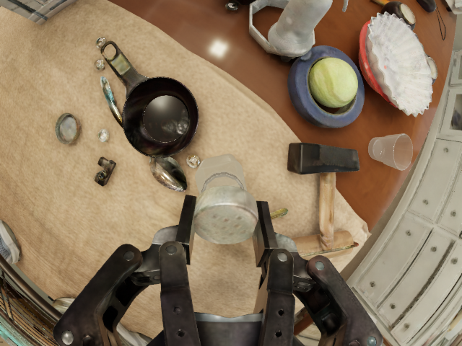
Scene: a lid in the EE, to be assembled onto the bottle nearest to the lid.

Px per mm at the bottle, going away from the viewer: 1.2
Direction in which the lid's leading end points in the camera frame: [-0.02, -0.59, 0.80]
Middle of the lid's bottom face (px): (225, 208)
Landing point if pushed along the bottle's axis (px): (223, 193)
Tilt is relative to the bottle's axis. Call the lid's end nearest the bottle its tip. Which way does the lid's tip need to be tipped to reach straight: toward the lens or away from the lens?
Away from the lens, by 25°.
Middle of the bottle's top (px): (223, 195)
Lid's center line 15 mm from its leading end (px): (225, 226)
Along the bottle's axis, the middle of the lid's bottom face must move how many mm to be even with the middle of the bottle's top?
Hard to tell at this size: probably 20 to 38 mm. A closer look would help.
